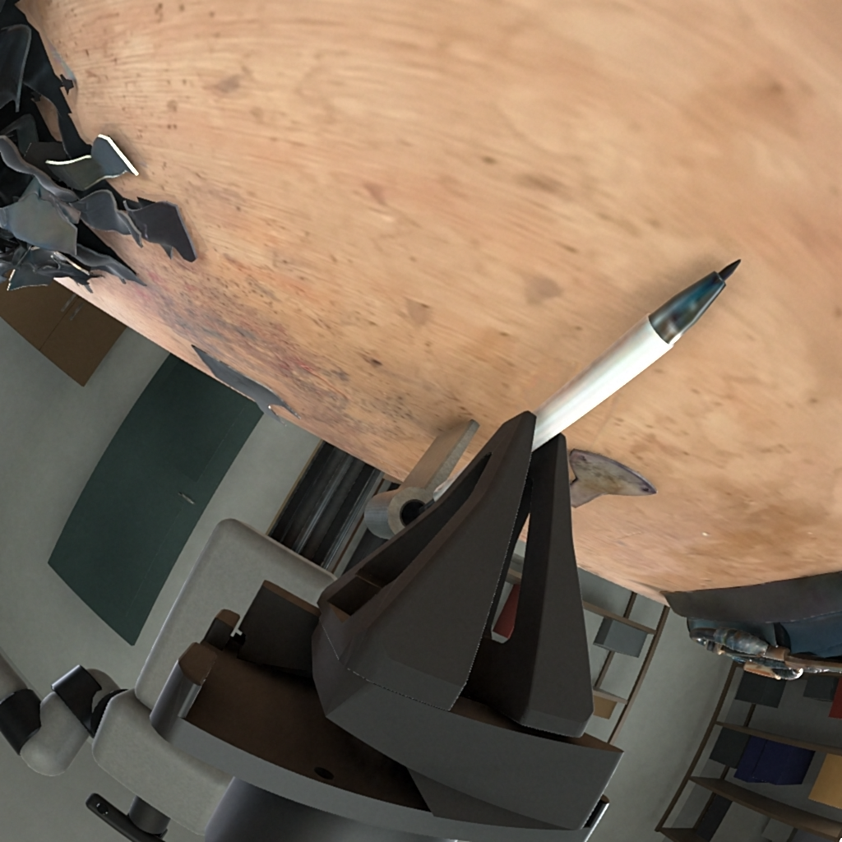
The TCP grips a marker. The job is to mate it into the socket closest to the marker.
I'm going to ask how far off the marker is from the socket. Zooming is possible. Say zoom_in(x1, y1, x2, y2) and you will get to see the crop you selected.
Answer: zoom_in(370, 450, 470, 550)
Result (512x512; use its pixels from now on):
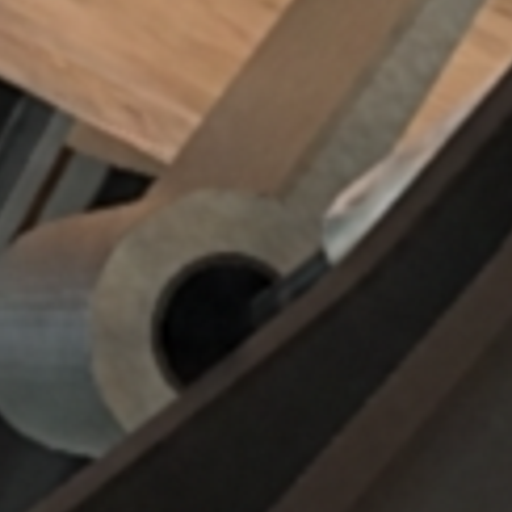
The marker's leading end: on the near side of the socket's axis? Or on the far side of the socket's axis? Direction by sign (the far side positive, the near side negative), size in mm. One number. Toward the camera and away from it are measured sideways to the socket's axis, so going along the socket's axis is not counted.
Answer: 2.7
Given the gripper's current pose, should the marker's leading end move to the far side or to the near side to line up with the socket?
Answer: near side
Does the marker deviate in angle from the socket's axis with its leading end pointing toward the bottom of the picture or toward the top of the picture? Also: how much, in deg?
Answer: down, 16.6 deg
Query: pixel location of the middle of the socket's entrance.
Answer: (228, 333)
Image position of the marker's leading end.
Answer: (267, 318)
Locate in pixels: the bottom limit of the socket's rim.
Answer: (230, 404)
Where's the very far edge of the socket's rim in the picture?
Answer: (296, 331)
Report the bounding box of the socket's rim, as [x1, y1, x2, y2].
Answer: [160, 261, 295, 404]
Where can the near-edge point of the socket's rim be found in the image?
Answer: (159, 334)
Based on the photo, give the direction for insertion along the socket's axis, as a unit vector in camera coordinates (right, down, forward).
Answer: [-0.34, 0.22, 0.92]
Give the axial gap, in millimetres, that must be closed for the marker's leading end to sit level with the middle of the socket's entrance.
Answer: 2.3 mm
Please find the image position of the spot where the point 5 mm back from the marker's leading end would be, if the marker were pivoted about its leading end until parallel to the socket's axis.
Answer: (288, 317)
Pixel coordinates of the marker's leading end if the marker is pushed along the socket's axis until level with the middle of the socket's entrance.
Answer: (258, 318)
